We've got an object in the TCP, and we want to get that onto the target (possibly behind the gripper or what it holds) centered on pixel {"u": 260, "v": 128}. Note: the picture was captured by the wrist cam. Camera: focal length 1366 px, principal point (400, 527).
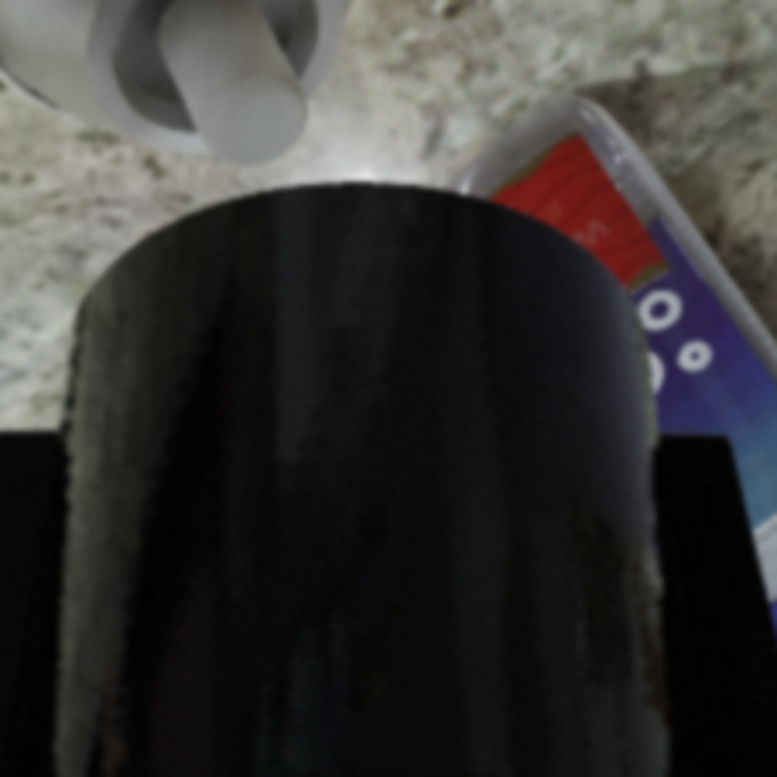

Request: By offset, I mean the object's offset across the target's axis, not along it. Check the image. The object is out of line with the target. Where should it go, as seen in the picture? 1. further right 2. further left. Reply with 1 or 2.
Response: 1

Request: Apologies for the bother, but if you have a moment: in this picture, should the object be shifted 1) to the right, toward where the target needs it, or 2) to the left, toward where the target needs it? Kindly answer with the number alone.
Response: 1

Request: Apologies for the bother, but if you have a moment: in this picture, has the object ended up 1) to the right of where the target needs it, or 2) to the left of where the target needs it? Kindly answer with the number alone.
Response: 2

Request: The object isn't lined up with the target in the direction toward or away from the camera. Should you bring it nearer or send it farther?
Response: Farther

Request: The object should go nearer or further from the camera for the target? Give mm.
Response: Further, 4.0 mm.

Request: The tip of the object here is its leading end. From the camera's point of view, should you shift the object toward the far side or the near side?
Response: The far side

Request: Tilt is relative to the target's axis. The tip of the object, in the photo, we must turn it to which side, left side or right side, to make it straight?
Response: left

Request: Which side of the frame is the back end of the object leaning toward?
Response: Left

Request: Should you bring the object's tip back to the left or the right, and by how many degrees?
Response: The left, 21°
